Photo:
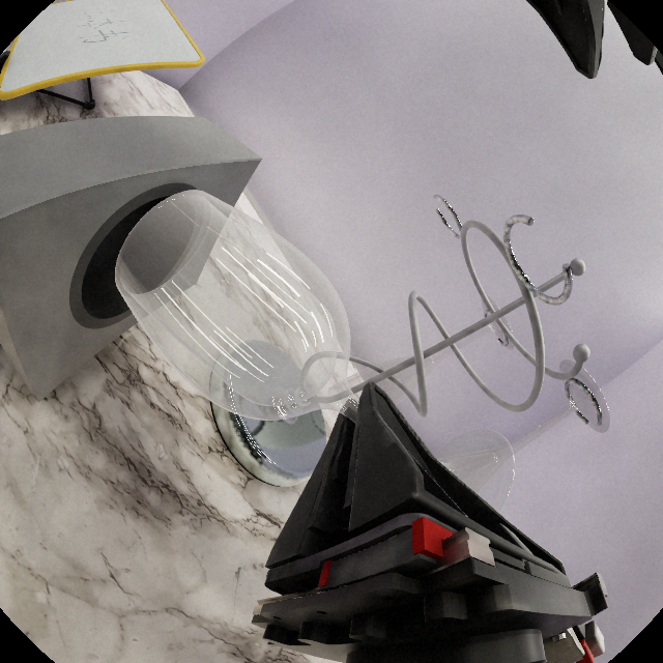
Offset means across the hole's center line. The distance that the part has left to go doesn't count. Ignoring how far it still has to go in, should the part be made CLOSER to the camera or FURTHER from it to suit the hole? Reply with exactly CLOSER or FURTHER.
FURTHER
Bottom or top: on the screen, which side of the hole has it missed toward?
top
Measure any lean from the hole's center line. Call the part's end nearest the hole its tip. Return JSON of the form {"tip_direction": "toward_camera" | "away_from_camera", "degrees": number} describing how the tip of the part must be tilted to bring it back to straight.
{"tip_direction": "toward_camera", "degrees": 3}
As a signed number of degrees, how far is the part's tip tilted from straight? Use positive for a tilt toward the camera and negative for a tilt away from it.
-3°
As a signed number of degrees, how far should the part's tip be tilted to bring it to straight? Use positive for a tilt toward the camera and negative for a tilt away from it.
+3°
